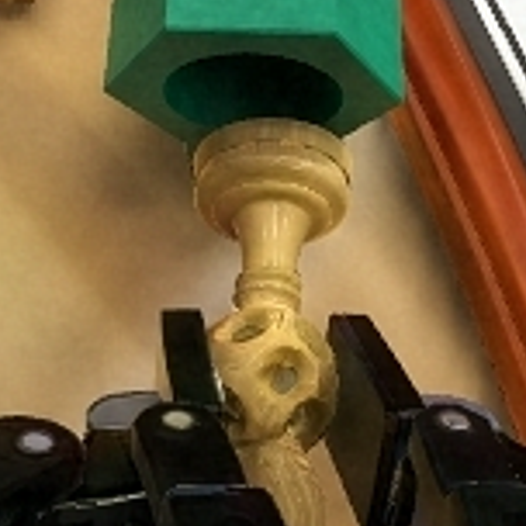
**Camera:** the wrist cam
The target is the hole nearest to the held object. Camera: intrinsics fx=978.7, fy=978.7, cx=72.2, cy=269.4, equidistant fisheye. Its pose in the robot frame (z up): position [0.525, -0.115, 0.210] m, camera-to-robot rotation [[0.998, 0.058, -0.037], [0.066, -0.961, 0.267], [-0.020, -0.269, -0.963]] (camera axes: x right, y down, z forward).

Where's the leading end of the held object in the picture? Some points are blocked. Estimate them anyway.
(272, 166)
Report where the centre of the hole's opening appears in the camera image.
(252, 97)
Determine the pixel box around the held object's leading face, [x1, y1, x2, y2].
[193, 117, 352, 208]
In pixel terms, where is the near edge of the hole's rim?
(253, 53)
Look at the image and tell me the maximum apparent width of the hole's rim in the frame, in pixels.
181
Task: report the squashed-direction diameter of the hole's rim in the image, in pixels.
81
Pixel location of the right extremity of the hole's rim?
(343, 101)
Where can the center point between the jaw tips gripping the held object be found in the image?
(257, 357)
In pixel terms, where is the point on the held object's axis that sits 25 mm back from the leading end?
(270, 282)
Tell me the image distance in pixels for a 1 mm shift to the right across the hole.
5.8
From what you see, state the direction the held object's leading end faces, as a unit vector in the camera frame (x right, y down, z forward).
[0.12, -0.88, 0.46]
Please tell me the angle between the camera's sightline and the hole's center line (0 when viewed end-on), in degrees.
64
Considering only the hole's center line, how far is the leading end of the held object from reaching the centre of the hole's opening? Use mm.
3.7 mm
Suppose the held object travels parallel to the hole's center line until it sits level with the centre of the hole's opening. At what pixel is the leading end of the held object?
(273, 148)
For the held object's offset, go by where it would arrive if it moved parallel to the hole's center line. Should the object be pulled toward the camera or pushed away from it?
pulled
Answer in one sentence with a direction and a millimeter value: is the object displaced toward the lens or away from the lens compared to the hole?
It is displaced 21.9 mm away from the lens.
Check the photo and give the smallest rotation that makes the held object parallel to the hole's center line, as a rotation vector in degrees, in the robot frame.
[12, 0, 1]
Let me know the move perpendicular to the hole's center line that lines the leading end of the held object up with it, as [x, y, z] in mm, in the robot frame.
[-7.2, 0.3, 21.1]
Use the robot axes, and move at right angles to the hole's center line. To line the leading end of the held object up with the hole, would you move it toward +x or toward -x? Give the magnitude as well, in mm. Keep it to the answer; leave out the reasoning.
7.2 mm -x
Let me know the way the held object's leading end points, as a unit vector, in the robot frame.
[0.05, 0.98, -0.21]
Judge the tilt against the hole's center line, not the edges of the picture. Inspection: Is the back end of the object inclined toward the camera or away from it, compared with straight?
The back end is inclined 12° toward the camera.
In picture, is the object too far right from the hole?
Yes
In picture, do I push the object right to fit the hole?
No
